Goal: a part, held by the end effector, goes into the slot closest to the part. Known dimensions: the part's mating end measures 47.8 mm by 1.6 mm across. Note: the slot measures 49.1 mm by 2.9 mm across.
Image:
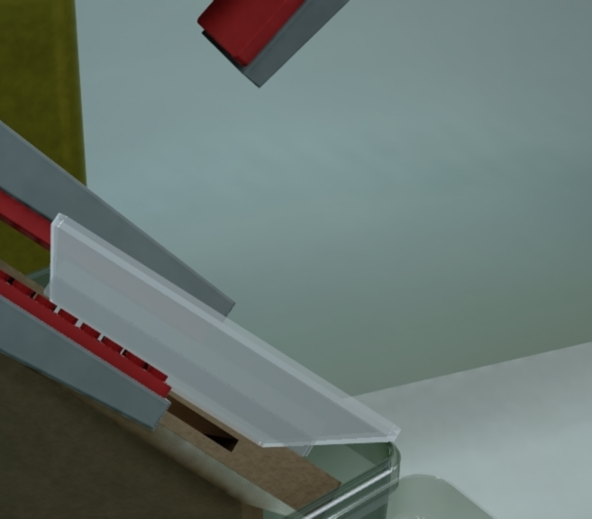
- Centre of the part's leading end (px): (158, 377)
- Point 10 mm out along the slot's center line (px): (150, 383)
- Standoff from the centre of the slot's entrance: 8.8 mm
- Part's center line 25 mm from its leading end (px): (169, 370)
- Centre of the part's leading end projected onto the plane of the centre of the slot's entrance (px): (145, 376)
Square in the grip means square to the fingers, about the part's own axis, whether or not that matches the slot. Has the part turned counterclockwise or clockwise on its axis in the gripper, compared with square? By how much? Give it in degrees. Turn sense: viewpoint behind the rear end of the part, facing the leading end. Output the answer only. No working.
0 degrees
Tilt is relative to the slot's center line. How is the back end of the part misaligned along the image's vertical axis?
Tilted up
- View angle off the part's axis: 5 degrees
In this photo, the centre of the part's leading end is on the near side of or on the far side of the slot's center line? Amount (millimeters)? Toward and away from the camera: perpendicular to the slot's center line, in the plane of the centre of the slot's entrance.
1.9 mm to the far side
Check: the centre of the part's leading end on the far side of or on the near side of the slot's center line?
Far side
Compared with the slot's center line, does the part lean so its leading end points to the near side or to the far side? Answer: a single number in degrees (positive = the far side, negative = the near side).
13
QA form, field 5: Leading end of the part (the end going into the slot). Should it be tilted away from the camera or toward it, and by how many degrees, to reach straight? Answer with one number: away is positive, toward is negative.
-13°
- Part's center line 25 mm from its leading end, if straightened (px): (200, 381)
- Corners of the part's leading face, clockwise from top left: (54, 307), (266, 440), (261, 447), (49, 314)
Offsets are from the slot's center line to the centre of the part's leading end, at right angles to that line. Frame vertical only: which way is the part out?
Toward the top
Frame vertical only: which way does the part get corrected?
Toward the bottom
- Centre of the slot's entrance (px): (135, 382)
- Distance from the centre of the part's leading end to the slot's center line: 2.3 mm
